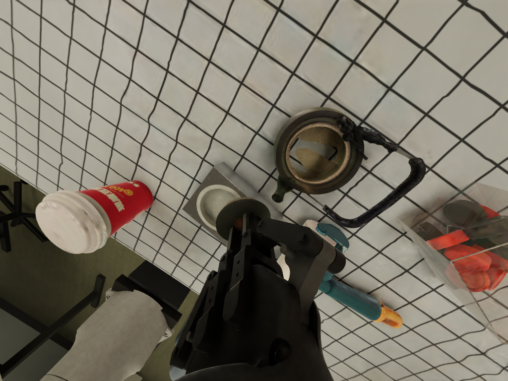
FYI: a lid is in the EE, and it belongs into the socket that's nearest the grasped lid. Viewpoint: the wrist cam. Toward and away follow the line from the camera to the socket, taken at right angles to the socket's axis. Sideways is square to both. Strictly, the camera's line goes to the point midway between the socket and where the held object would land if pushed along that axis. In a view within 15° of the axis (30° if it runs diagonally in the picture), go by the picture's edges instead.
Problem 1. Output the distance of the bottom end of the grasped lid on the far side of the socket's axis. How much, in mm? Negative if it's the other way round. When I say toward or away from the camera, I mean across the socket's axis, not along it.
-30
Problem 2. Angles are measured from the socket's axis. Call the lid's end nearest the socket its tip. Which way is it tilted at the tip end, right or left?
left
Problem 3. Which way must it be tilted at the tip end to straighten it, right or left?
right
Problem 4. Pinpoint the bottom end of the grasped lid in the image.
x=242, y=215
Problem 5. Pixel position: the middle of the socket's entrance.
x=220, y=209
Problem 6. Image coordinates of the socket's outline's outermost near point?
x=232, y=193
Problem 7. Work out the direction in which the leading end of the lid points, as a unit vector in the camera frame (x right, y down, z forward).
[-0.22, -0.50, 0.84]
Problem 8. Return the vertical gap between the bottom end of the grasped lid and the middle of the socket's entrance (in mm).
28
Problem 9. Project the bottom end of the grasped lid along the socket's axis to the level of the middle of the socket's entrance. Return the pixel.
x=248, y=205
